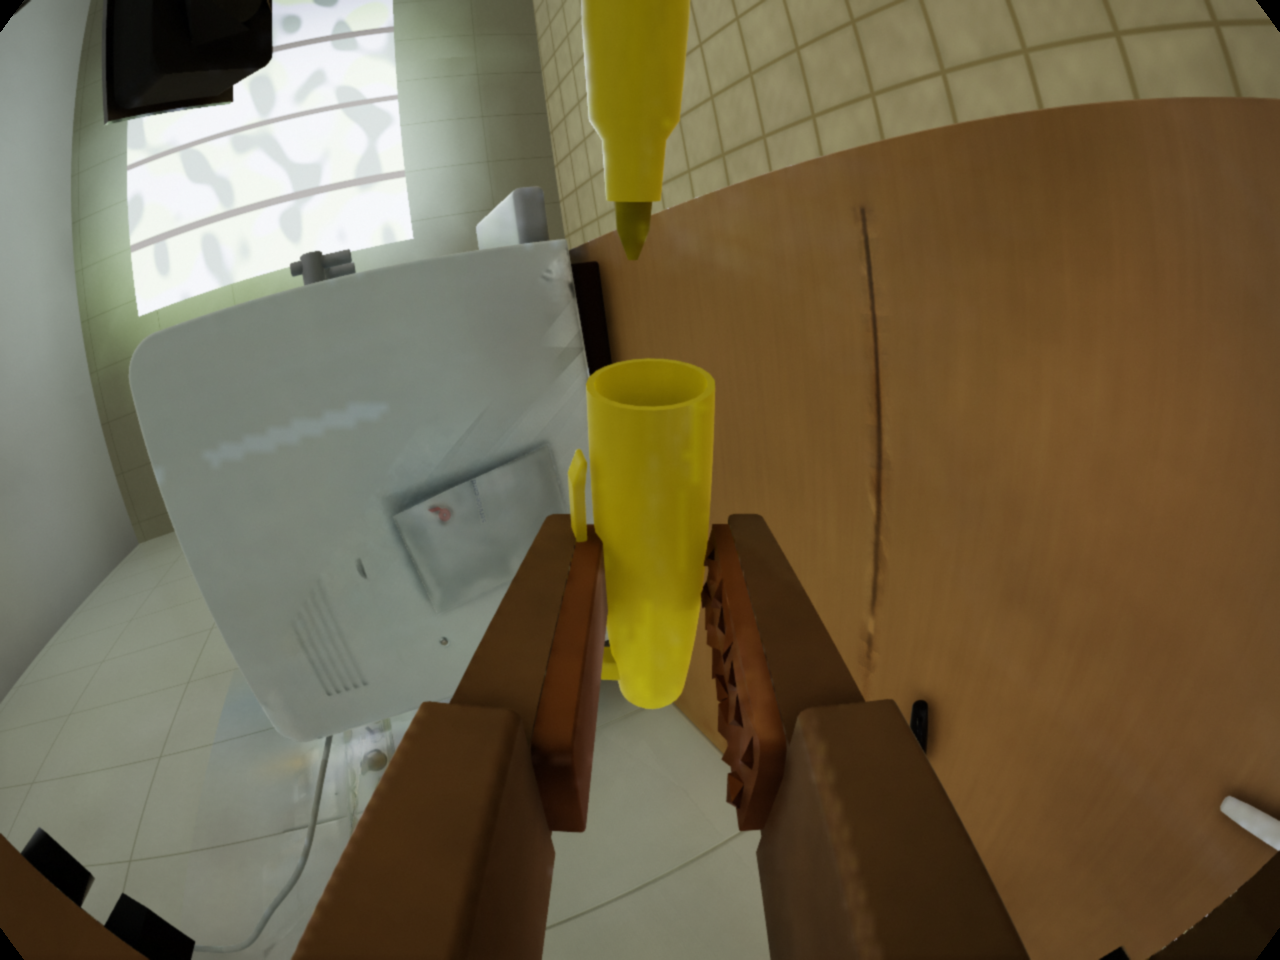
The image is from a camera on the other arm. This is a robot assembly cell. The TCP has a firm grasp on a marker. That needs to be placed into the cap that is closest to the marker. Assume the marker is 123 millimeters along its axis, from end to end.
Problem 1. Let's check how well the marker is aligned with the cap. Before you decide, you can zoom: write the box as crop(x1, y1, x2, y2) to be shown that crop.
crop(390, 0, 970, 580)
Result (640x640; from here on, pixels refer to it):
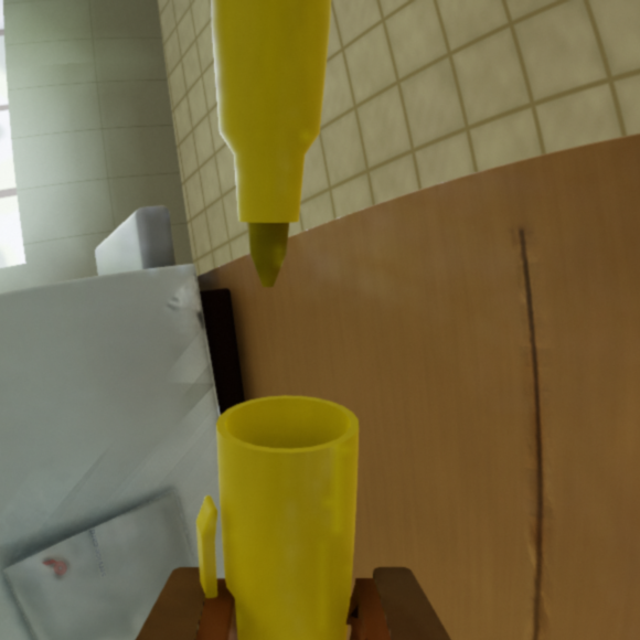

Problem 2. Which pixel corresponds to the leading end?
(268, 286)

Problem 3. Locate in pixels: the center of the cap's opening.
(287, 421)

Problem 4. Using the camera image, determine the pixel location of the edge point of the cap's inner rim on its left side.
(224, 422)

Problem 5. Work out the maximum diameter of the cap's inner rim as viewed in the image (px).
125

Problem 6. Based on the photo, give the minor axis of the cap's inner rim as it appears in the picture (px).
50

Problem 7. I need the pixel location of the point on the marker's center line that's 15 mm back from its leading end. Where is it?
(269, 121)

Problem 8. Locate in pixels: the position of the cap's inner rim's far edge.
(286, 398)

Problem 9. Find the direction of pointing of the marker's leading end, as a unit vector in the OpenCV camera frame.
[-0.01, 0.83, 0.55]

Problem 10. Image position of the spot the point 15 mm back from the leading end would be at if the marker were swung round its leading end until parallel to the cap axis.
(264, 121)

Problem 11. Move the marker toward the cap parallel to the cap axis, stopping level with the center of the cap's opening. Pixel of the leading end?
(270, 409)

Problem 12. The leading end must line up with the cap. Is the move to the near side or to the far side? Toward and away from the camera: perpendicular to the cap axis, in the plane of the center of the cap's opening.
Near side

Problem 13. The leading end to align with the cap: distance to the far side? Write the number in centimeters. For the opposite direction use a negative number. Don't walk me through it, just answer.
-0.29

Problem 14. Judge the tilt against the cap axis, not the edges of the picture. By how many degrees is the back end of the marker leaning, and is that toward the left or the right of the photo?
2°, toward the right.

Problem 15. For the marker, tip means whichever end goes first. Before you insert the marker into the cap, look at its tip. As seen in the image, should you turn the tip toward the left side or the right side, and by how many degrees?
The right side, 2 degrees

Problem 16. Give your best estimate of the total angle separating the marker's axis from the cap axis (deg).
2
